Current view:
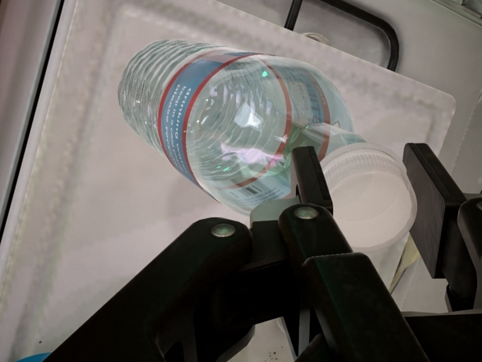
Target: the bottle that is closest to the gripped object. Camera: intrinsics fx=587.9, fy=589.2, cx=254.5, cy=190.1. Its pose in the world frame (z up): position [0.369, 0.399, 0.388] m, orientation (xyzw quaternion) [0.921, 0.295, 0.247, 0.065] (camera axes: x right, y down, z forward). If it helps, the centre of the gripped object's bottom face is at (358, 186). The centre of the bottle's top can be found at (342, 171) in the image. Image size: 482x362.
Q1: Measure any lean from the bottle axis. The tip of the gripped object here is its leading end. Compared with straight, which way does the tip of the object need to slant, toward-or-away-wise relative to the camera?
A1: Toward the camera
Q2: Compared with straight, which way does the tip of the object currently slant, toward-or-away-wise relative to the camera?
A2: Away from the camera
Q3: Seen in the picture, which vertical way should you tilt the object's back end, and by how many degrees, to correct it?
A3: Up, 22.3°
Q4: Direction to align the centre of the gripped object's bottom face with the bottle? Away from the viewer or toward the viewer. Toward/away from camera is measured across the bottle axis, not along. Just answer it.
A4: Away
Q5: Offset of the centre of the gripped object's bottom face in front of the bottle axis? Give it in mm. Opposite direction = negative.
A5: 4
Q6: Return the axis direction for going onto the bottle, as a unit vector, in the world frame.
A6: [0.00, 0.00, -1.00]
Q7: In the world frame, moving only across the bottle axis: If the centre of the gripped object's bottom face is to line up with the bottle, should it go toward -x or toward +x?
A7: +x
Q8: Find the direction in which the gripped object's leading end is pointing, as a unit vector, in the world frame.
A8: [0.15, 0.42, -0.89]
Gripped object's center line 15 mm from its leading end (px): (368, 215)
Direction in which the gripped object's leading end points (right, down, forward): [-0.02, -0.51, 0.86]
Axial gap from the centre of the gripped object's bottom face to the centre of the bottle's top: 16 mm
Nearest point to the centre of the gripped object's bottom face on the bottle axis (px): (371, 184)
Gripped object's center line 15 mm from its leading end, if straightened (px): (390, 201)
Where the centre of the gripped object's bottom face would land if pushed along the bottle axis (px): (329, 173)
